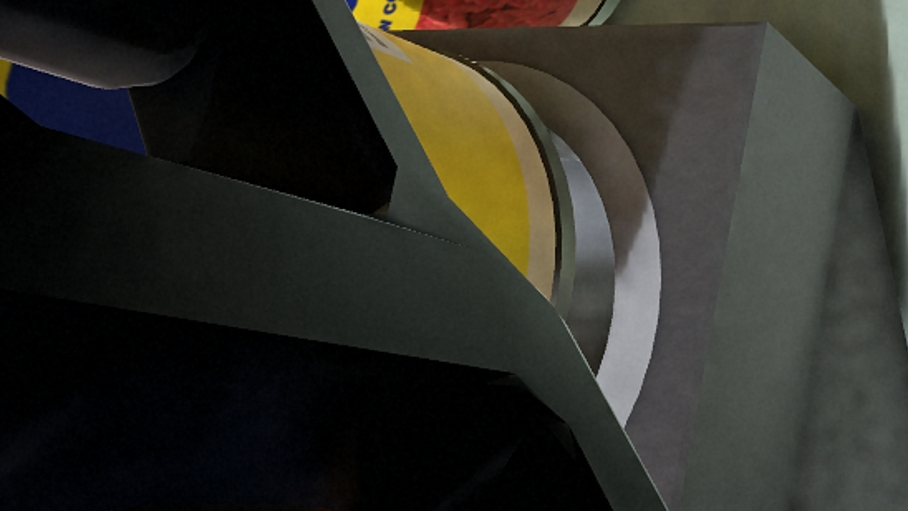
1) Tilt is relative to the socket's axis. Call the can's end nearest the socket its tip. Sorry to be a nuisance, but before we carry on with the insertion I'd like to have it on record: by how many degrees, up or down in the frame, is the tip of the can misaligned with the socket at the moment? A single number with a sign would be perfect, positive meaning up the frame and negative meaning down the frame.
+7°
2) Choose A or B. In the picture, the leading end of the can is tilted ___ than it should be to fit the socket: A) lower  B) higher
B
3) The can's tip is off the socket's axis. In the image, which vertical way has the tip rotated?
Up
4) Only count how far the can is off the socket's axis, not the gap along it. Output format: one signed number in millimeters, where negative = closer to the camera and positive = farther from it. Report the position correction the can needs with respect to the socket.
-0.9
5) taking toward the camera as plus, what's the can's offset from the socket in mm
-0.9 mm
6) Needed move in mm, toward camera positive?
0.9 mm
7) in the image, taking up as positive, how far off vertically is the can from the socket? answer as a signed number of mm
+2.9 mm
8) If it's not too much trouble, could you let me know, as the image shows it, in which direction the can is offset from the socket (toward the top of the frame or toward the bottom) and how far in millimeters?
Toward the top of the frame, 2.9 mm
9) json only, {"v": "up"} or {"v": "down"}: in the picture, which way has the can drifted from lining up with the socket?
{"v": "up"}
